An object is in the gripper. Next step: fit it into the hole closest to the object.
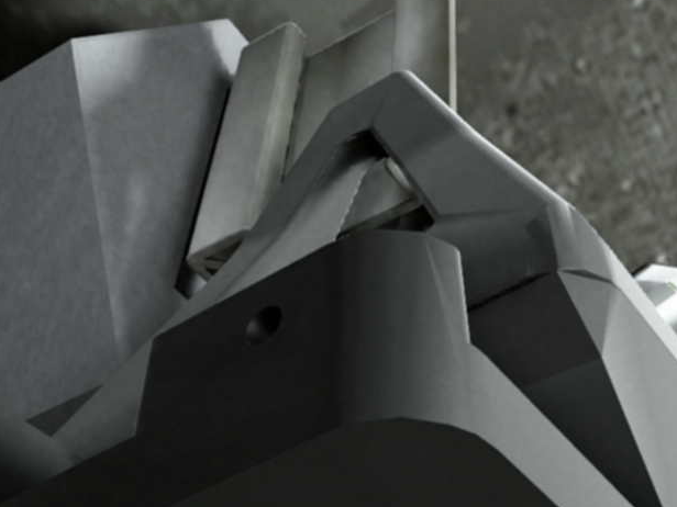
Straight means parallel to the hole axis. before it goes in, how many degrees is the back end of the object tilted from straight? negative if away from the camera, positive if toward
+2°
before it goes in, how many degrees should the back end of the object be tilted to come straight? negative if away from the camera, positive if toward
-2°
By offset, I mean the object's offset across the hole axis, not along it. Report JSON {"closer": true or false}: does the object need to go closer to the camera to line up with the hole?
{"closer": false}
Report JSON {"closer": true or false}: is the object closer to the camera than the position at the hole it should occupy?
{"closer": true}
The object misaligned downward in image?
No
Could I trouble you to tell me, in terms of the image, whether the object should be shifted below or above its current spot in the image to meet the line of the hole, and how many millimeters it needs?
Below, 4.5 mm
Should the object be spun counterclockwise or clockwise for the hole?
Clockwise
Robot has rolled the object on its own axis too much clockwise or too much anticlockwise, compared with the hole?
anticlockwise
